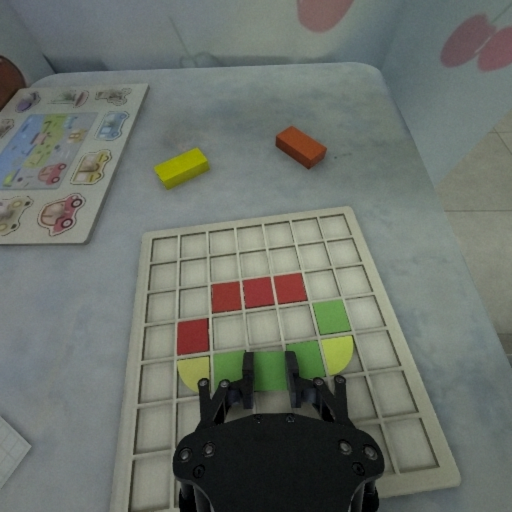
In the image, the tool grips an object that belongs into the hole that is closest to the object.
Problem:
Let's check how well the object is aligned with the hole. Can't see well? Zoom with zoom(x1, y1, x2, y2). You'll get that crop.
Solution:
zoom(210, 310, 310, 410)
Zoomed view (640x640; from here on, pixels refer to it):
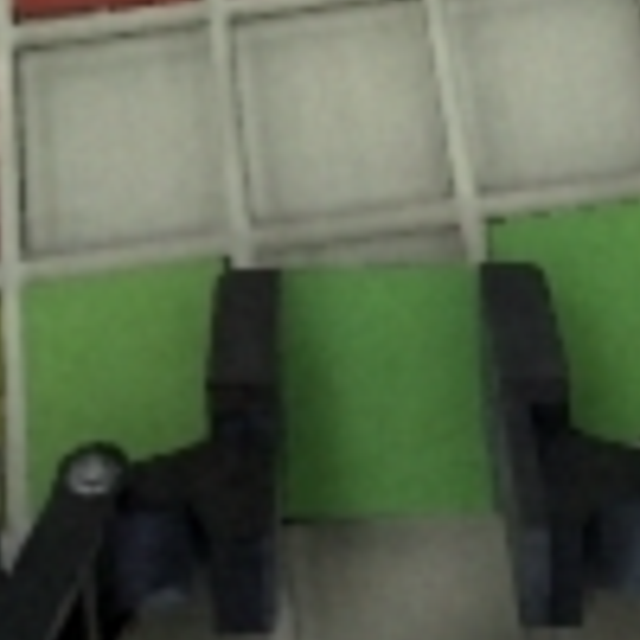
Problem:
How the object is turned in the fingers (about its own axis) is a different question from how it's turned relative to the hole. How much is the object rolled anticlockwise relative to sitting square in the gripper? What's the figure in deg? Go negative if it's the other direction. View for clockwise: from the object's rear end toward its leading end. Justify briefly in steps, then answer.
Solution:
Across its leading end, its midline runs from [273, 385] to [489, 382]
Square in the fingers, that would run from [273, 386] to [489, 381]
So it's rolled about 0°
Answer: 0
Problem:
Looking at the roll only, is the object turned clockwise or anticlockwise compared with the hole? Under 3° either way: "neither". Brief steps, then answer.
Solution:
Across its leading end, its midline runs from [273, 385] to [489, 382]
Matched to the hole, that would run from [274, 399] to [487, 368]
So it's rolled about 7° clockwise
Answer: Clockwise
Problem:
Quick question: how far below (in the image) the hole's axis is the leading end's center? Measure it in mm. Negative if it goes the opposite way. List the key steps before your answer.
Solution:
Leading end at [381, 383], hole at [373, 355]
Gap along the axis ≈ 2.6 mm
Pushed straight in, it lands at [381, 382]
Its miss has a component of 27.7 px toward the bottom of the picture
Scale that way ≈ 9.25 px/mm
Offset = 27.7 / 9.25 = 3.0 mm
Answer: 3.0
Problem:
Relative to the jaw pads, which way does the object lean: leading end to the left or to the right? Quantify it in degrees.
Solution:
Hard to tell from this view: somewhere between 36° left and 12° right. A closer look or another angle would help.
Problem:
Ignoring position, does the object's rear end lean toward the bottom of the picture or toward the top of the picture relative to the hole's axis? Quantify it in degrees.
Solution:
Hard to tell from this view: probably between 30° up and 13° down. I'd look again from closer, or from another side.
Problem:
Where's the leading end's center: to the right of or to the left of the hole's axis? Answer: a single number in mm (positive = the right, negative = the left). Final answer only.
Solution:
0.8
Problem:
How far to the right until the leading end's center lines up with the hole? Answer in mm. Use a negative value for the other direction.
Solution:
-0.8
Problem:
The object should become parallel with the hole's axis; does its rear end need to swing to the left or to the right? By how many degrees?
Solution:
Unclear from this view: somewhere between 12° left and 37° right. I'd look again from closer, or from another side.
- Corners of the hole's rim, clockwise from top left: [252, 252], [461, 222], [502, 464], [278, 497]
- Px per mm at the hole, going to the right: 8.2
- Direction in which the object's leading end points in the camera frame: [0.03, 0.38, 0.92]
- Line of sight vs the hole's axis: 2°
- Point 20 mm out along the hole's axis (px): [375, 361]
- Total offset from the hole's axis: 3.1 mm
